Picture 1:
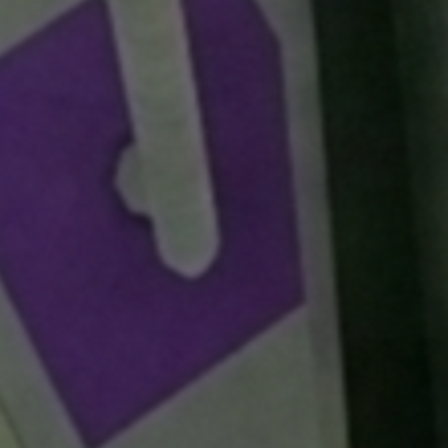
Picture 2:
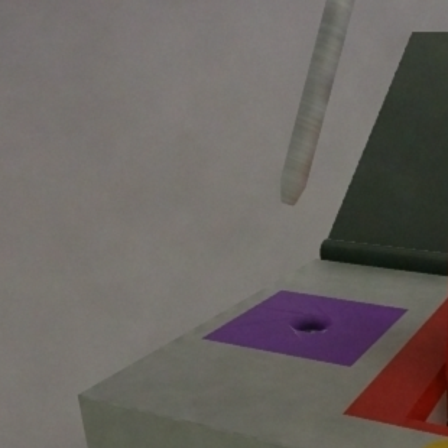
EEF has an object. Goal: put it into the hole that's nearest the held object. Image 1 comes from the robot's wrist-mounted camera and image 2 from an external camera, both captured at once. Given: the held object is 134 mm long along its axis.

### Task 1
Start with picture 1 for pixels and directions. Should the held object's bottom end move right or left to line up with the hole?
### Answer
left

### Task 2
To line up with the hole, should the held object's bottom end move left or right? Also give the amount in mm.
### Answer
5.9 mm left

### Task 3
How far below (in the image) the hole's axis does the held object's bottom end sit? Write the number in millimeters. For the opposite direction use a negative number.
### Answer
8.0

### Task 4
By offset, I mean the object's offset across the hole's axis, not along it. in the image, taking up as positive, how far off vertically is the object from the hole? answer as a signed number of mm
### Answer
-8.0 mm

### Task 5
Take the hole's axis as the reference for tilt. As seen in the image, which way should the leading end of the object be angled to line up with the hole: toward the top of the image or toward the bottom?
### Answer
top

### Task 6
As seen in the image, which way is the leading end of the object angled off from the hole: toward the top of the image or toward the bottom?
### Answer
bottom

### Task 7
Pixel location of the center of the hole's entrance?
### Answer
(150, 174)

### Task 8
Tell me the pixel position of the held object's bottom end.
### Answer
(191, 260)

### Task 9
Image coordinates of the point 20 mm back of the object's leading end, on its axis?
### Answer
(172, 156)

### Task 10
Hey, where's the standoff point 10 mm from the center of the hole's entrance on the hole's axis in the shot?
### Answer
(141, 168)

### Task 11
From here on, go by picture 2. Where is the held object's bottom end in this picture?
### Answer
(287, 204)

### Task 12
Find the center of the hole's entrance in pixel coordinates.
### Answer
(311, 323)

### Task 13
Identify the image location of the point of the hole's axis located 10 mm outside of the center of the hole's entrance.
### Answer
(309, 280)

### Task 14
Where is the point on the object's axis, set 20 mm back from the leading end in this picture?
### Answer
(315, 98)

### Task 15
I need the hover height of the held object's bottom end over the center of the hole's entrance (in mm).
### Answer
28.1

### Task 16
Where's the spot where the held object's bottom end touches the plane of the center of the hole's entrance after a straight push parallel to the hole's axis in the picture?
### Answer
(293, 340)

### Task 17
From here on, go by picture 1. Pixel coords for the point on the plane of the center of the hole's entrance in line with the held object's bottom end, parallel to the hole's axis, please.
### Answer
(212, 268)

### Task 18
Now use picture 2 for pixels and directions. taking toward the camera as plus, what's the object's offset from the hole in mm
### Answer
+9.1 mm

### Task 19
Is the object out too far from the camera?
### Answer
No
